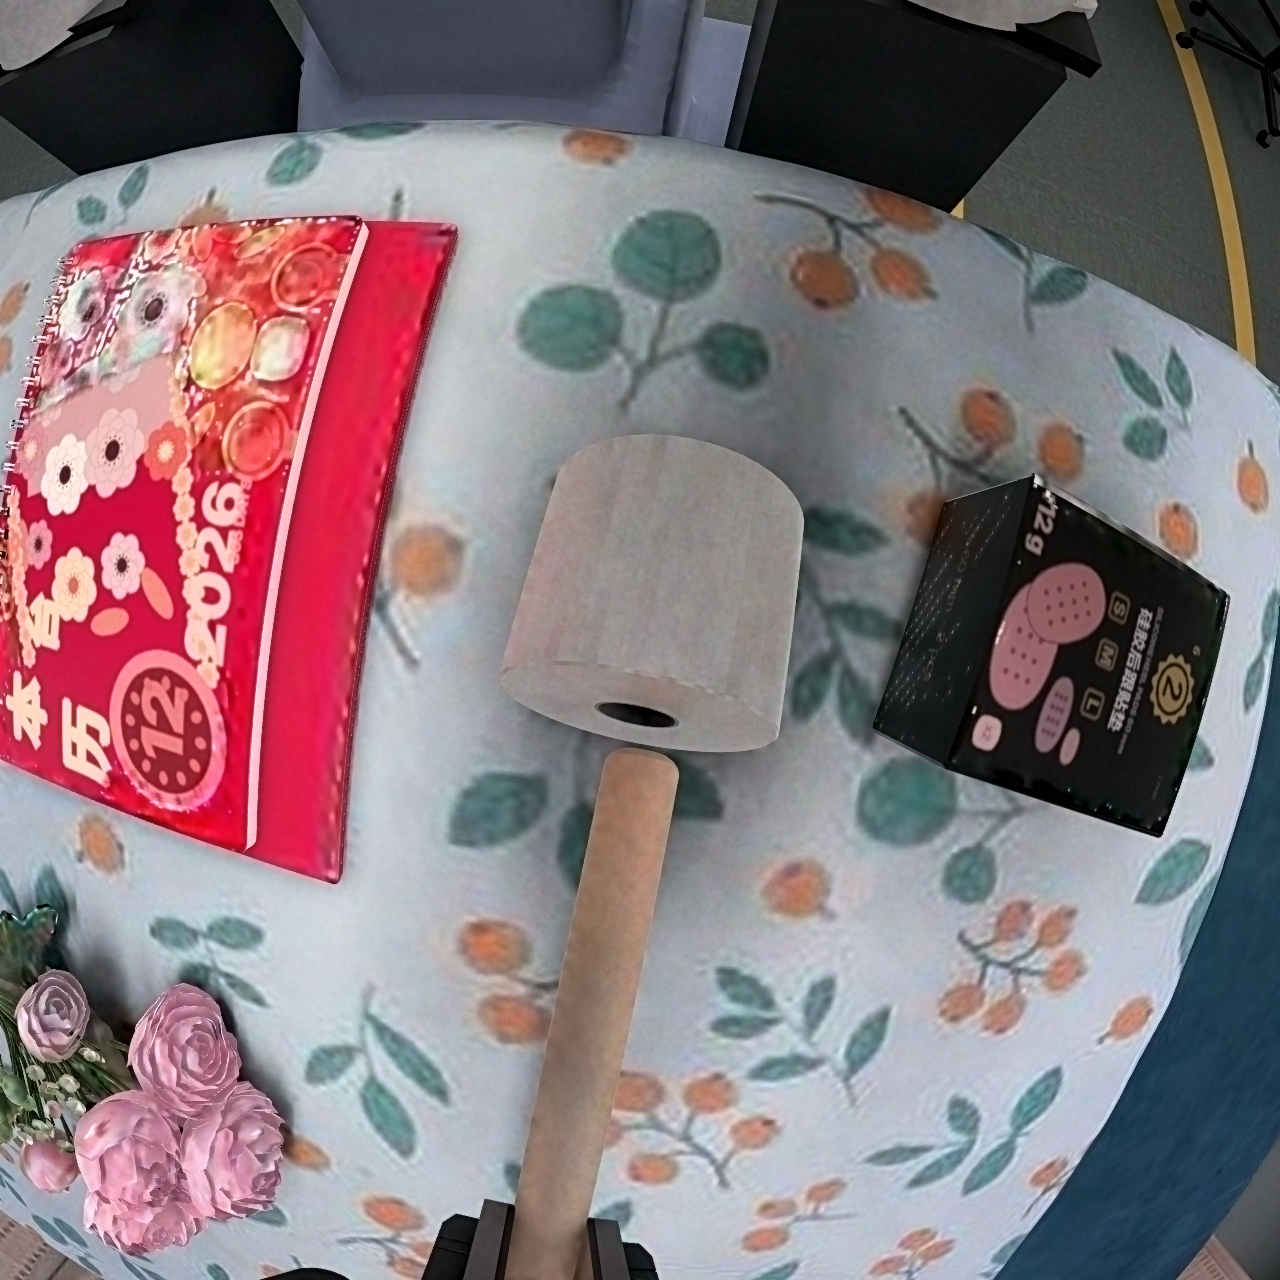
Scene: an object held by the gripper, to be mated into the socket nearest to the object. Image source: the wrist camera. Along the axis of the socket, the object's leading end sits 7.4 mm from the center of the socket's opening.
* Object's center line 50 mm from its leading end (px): (598, 988)
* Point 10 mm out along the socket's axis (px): (627, 761)
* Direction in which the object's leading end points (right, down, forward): [0.19, -0.92, 0.34]
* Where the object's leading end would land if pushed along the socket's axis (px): (652, 715)
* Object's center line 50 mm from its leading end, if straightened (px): (595, 988)
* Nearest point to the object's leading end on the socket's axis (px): (629, 749)

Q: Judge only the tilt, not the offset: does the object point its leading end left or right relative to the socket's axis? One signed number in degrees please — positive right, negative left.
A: -0.5

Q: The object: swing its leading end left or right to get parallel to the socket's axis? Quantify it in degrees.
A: Right, 0.5 degrees

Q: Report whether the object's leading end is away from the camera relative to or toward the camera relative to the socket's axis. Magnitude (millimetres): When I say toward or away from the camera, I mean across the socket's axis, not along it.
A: Toward, 2.7 mm

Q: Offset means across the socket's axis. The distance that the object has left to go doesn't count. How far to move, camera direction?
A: 2.7 mm away from the camera.
